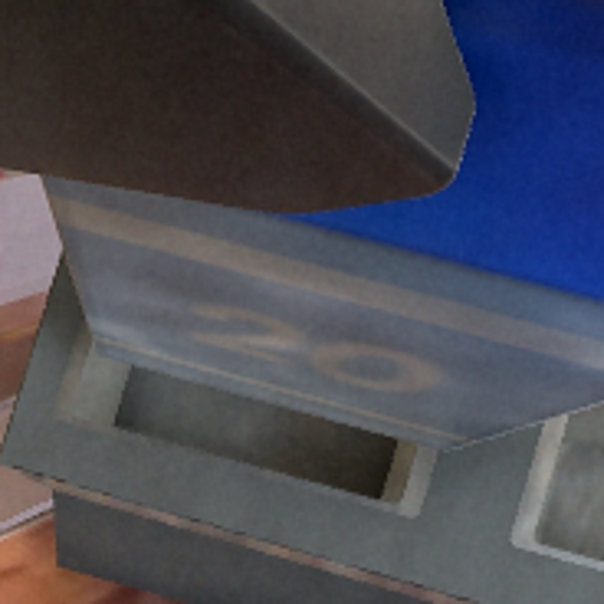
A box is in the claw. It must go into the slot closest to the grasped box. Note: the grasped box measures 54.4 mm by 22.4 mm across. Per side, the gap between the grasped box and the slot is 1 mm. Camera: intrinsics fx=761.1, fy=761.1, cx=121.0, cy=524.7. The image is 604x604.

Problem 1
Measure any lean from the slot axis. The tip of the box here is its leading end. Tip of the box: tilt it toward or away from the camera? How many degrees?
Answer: Toward, 4°
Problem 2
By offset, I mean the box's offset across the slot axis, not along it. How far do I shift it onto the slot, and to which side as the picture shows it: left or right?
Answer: 6.5 mm to the left
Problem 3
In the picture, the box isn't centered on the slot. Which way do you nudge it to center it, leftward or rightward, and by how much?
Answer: Leftward, 6.5 mm
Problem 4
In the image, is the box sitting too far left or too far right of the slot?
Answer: Right
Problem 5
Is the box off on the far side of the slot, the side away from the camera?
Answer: Yes
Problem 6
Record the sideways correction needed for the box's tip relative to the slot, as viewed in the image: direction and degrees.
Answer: Right, 8°
